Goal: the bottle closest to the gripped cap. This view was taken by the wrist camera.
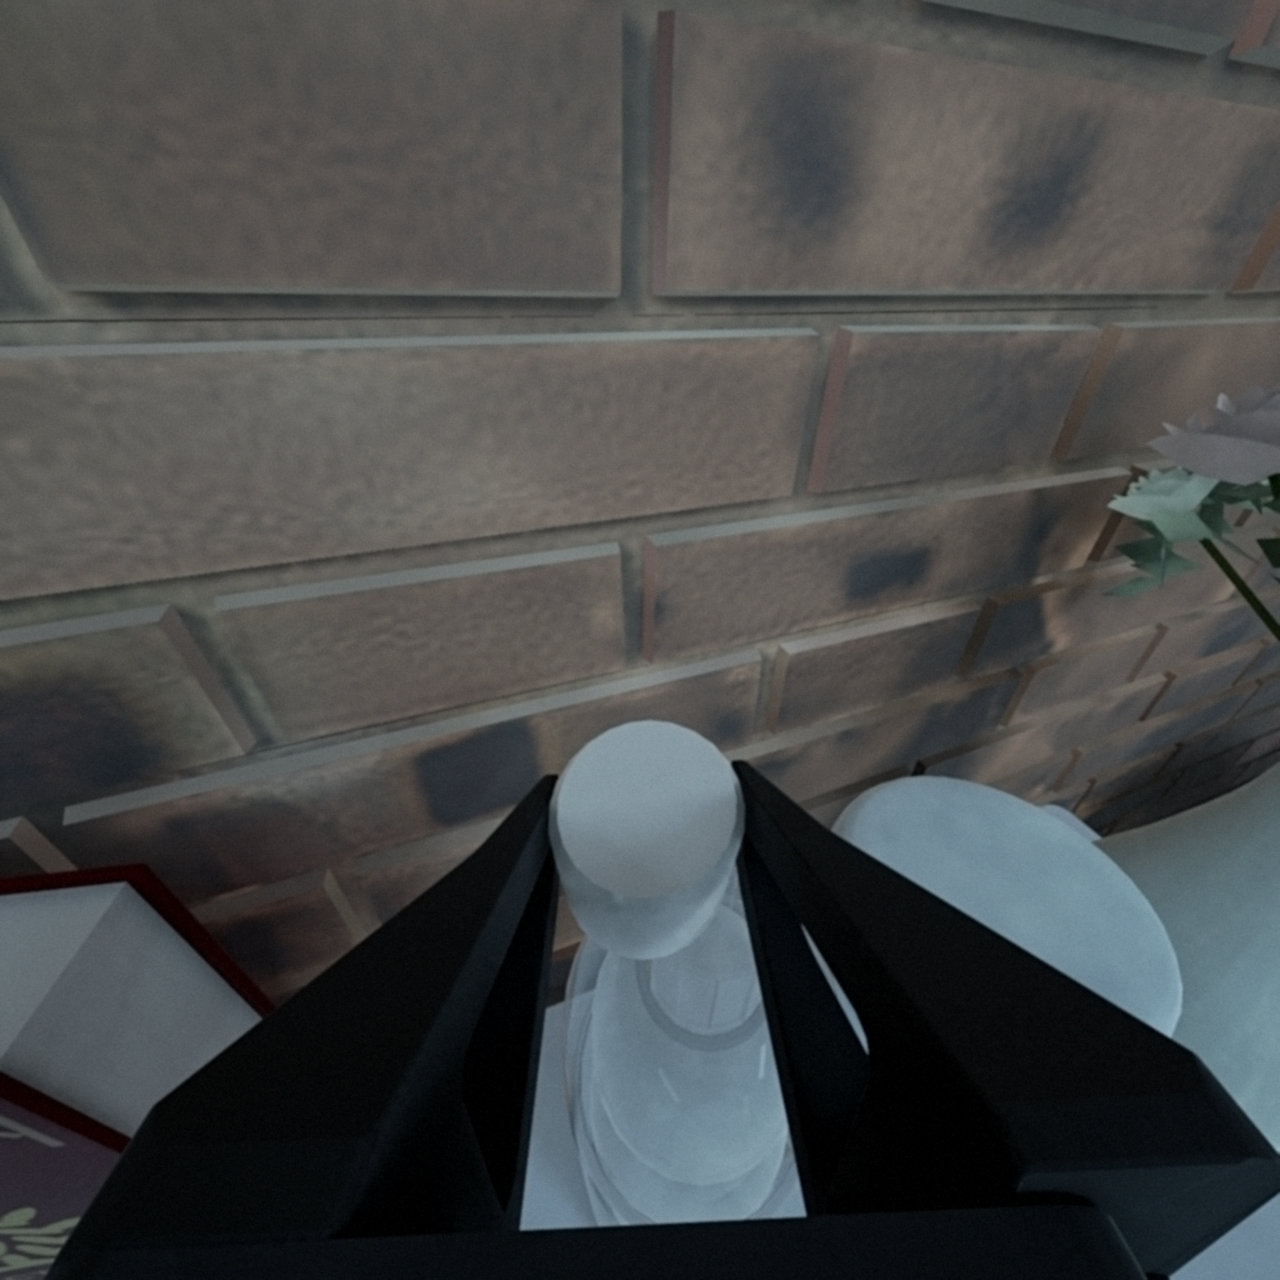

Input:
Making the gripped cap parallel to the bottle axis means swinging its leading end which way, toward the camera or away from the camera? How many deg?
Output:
Toward, 12°
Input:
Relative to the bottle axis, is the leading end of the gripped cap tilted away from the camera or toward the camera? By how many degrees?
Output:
Away, 12°
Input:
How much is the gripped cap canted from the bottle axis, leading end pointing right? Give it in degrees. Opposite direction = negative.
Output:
-1
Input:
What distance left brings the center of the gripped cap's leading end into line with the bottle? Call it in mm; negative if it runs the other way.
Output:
-16
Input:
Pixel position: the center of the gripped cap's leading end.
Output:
[646, 861]
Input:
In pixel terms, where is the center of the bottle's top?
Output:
[713, 905]
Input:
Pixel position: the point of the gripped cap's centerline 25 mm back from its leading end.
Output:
[646, 810]
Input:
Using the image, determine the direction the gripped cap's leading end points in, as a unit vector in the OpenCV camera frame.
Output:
[0.00, 0.68, 0.73]
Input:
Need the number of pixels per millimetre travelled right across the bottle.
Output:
4.4
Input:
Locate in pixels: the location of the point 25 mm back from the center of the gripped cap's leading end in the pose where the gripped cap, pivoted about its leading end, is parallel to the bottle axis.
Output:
[647, 786]
